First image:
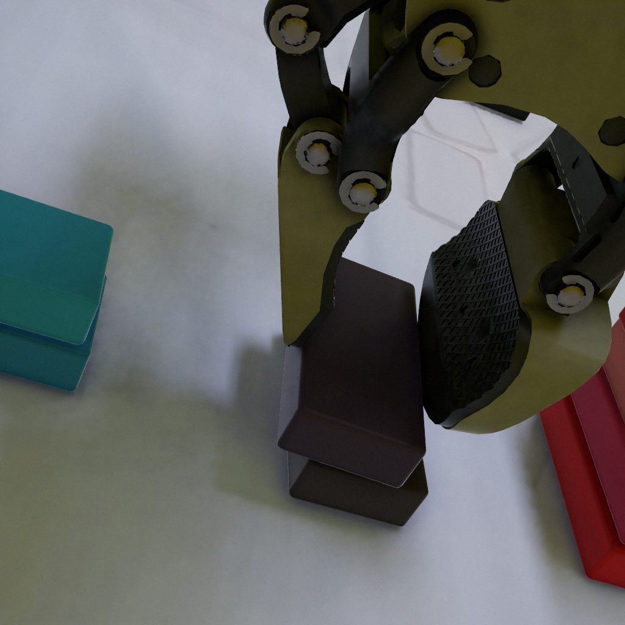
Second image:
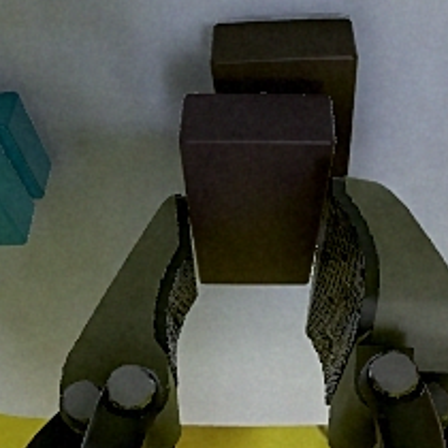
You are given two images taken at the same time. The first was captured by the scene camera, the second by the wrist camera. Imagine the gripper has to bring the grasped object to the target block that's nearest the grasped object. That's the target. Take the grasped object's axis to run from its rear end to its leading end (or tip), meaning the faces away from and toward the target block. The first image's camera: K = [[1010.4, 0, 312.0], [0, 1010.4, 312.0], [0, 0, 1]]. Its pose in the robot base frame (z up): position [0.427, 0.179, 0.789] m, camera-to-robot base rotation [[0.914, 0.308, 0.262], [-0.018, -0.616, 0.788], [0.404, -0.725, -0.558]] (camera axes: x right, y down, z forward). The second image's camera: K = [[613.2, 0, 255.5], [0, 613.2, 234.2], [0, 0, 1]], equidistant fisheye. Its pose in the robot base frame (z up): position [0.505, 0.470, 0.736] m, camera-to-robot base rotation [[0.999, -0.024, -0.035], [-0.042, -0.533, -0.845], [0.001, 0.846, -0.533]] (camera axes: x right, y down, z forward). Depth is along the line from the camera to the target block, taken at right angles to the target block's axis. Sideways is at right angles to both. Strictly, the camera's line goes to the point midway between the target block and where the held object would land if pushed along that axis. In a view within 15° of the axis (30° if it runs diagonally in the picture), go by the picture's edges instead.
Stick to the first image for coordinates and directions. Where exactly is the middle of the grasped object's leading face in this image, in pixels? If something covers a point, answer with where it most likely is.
[341, 377]

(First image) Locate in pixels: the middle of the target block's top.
[361, 386]

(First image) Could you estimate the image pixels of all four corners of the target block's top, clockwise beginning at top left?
[301, 292], [403, 325], [432, 496], [309, 462]

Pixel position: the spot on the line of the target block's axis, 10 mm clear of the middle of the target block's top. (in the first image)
[379, 357]

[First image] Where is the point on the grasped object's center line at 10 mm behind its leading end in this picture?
[359, 347]

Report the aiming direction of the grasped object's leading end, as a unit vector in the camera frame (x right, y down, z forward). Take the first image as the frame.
[-0.40, 0.71, 0.58]

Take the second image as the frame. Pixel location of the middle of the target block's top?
[287, 154]

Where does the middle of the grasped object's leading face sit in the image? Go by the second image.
[255, 180]

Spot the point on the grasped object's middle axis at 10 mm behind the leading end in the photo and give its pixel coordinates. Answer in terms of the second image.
[255, 216]

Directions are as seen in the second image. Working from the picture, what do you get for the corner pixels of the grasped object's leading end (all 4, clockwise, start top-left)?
[181, 91], [331, 92], [307, 245], [201, 244]

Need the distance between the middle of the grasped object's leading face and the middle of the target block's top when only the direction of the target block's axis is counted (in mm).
4

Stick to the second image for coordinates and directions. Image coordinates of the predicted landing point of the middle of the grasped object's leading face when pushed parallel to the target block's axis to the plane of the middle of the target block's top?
[255, 167]

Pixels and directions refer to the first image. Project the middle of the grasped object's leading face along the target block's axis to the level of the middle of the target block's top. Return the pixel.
[333, 388]

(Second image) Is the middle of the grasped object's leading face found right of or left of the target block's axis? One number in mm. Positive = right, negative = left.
-8

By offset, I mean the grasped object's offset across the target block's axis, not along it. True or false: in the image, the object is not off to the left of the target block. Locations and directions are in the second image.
False

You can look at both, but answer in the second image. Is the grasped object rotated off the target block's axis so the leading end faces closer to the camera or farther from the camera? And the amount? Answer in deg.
1° closer

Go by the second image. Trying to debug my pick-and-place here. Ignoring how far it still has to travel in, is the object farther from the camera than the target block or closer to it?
Farther

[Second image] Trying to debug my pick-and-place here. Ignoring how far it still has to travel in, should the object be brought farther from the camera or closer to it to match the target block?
Closer

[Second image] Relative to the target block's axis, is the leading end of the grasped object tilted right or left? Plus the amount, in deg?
0°

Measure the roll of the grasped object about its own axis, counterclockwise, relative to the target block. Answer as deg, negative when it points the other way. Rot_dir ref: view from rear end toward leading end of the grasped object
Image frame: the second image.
-4

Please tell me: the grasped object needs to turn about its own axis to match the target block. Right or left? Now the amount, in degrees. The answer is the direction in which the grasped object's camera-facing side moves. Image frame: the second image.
4° left
